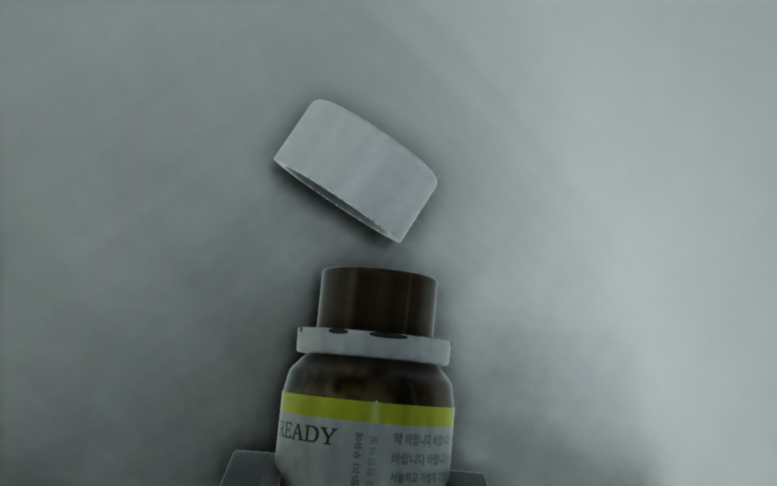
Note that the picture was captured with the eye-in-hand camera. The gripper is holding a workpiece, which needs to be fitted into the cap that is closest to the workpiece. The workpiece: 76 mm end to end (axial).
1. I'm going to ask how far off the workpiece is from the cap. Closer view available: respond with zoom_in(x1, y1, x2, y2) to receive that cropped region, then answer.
zoom_in(110, 46, 550, 486)
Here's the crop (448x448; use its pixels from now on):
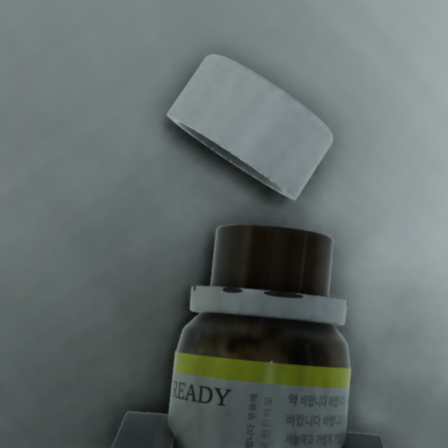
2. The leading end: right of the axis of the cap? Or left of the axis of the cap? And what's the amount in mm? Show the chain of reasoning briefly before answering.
Leading end at (275,232), cap at (231,157)
Gap along the axis ≈ 5.4 mm
Pushed straight in, it lands at (296,200)
Its miss has a component of 77.8 px right
Scale that way ≈ 7.15 px/mm
Offset = 77.8 / 7.15 = 10.9 mm
=> 10.9 mm right
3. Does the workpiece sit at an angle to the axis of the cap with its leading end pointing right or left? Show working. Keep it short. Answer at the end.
Leading end at (275,232)
20 mm back along its center line: (261,378)
If it were straight, that would be at (195,354)
The difference has a component of 67.1 px right
At about 7.28 px/mm, that's 67.1 / 7.28 = 9.2 mm
Its tail end leans asin(9.2 / 20) = 27° that way, so its leading end points left
=> left
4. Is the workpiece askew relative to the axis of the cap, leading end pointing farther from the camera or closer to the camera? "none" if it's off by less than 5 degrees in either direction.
farther
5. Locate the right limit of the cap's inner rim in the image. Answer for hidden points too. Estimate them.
(284,193)
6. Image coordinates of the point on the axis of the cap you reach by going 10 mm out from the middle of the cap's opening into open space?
(191,217)
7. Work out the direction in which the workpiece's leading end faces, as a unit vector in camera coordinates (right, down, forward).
[0.09, -0.98, 0.15]
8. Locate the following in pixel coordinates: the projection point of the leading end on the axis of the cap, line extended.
(209,190)
